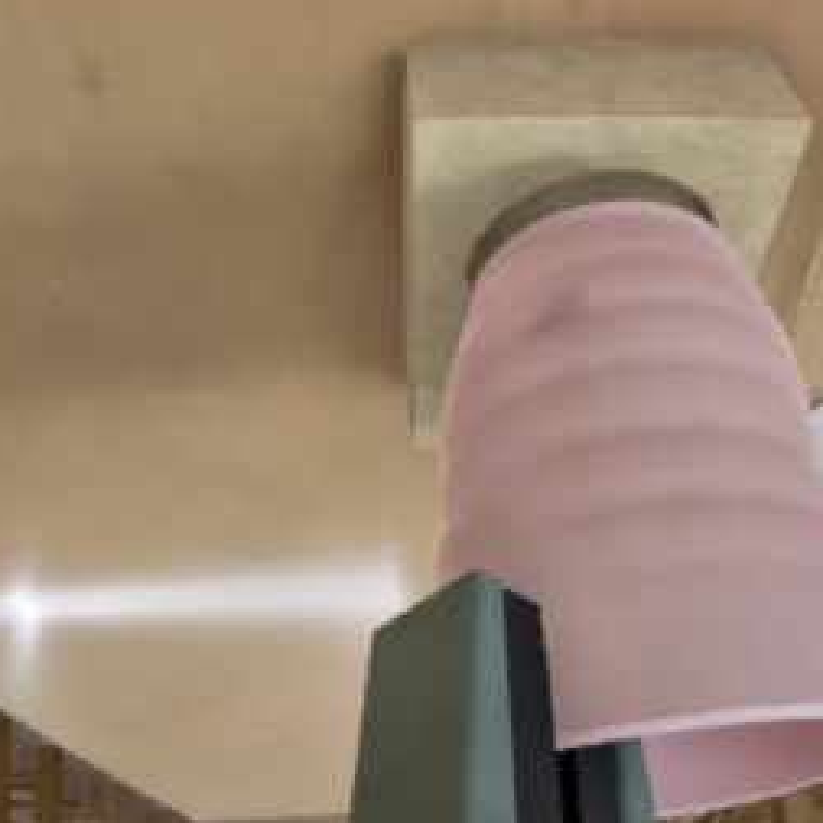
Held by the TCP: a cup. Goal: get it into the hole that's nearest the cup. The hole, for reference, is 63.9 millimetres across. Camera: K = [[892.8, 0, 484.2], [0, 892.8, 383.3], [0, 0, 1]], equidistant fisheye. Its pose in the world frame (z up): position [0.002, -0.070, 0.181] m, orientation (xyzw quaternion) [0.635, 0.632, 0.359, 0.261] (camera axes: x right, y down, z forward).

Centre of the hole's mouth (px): (595, 272)
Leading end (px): (608, 299)
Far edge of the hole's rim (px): (618, 349)
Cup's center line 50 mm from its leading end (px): (643, 502)
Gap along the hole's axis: 21.1 mm
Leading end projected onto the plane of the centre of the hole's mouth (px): (588, 233)
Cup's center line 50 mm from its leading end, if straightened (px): (664, 498)

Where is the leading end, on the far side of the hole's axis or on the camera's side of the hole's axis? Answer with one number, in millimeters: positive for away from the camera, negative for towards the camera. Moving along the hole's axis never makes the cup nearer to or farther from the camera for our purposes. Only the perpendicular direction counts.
-13.6

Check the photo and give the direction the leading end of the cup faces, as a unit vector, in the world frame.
[-0.02, 0.07, -1.00]

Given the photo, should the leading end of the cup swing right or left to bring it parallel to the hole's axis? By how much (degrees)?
Left, 4°

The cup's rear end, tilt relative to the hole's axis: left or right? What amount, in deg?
Left, 4°

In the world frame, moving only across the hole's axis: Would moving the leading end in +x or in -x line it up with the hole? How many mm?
+x, 13.1 mm

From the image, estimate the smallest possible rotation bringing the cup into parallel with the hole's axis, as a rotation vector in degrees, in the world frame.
[-4, -1, 0]
